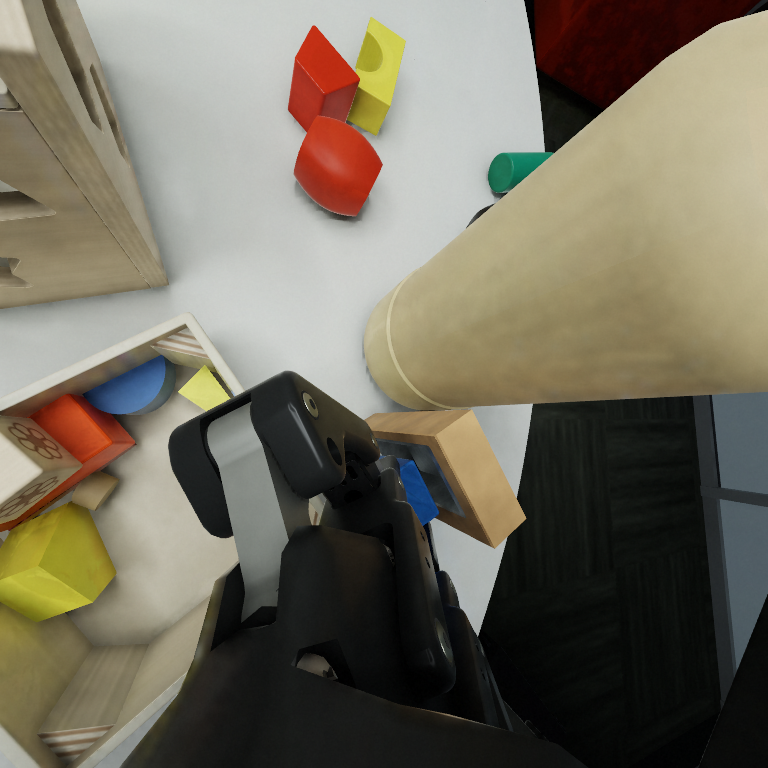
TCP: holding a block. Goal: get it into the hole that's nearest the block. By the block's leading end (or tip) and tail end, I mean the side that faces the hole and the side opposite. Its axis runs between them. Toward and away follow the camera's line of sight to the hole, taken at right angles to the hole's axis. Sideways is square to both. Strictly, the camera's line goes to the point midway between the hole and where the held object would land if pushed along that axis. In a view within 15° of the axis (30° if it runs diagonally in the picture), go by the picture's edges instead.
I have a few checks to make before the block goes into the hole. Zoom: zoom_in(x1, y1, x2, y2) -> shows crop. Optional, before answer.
zoom_in(340, 410, 500, 570)
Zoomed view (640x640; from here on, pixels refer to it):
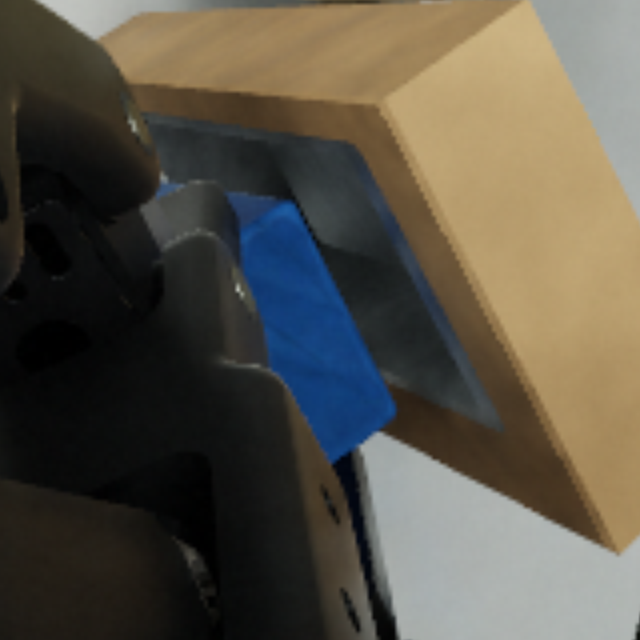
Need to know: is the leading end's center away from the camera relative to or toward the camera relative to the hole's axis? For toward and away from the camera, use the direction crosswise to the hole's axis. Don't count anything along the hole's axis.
Away
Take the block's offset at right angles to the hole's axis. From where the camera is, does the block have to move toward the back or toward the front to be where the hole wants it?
front
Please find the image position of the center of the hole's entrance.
[281, 243]
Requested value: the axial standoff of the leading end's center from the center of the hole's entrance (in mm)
4 mm
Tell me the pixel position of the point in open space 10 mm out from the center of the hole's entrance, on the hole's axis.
[221, 287]
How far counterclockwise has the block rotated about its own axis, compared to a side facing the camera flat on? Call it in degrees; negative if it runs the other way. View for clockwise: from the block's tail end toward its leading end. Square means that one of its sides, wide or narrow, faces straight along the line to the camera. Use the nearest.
-19
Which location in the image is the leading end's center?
[238, 275]
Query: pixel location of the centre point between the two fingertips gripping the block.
[209, 351]
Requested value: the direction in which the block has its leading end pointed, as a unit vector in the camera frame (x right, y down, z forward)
[0.81, -0.43, 0.41]
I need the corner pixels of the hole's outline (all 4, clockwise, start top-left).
[134, 119], [347, 155], [482, 413], [234, 305]
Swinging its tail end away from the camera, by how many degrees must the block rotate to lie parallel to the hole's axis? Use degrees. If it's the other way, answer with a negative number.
2
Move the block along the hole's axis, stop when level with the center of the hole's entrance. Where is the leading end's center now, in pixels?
[263, 256]
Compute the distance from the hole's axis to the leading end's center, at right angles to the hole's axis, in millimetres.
10 mm
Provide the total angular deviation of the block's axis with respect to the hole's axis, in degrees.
3°
